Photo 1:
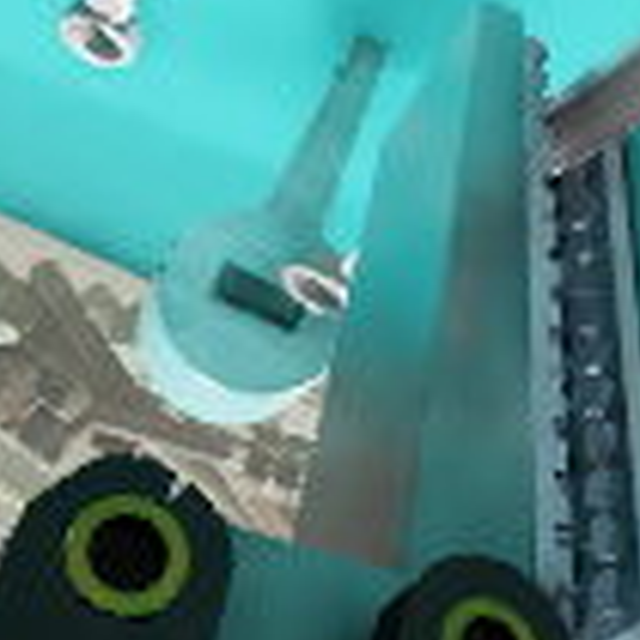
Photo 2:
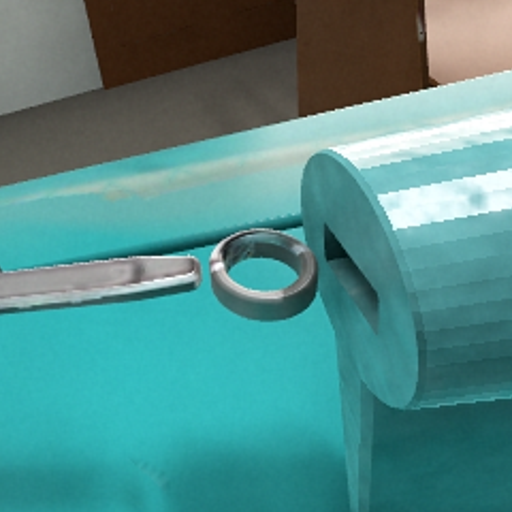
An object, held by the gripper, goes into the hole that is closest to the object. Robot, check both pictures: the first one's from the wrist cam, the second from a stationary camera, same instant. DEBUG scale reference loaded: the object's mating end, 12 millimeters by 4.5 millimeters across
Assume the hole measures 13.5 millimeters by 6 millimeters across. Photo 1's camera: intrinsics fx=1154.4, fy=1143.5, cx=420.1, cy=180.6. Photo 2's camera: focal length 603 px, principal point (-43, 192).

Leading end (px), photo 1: (308, 291)
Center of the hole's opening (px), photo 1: (259, 297)
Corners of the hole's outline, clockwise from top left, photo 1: (224, 259), (309, 299), (293, 335), (207, 295)
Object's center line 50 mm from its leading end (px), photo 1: (463, 183)
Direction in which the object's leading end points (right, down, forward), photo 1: [-0.41, 0.32, 0.85]
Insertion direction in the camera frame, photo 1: [-0.35, 0.38, 0.86]
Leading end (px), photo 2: (316, 268)
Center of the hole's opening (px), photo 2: (349, 275)
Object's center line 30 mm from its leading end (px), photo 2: (74, 292)
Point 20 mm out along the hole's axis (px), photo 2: (165, 306)
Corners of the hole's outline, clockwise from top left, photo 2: (323, 220), (379, 295), (378, 338), (324, 259)
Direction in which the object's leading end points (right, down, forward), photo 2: [0.94, -0.15, -0.31]
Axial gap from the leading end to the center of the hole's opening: 1 mm
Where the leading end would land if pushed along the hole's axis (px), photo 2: (327, 266)
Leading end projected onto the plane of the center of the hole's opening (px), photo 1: (306, 294)

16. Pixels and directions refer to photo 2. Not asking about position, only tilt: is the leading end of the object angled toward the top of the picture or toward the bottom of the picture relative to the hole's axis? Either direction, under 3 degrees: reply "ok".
Down

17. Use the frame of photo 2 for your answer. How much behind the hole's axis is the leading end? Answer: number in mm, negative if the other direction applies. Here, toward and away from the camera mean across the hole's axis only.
7

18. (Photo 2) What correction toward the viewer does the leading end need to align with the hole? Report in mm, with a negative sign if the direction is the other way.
7

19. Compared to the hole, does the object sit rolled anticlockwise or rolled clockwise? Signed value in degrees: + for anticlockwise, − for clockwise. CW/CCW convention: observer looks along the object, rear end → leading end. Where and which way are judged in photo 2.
-11

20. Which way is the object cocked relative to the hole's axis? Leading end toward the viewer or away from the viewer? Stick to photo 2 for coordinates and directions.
Toward

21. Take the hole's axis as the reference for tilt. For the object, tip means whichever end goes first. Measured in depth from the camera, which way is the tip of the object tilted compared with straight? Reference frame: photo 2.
Toward the camera

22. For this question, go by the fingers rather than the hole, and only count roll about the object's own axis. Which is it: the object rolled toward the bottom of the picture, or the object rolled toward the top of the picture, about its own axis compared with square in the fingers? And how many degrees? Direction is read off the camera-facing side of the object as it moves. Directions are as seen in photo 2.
Down, 18 degrees
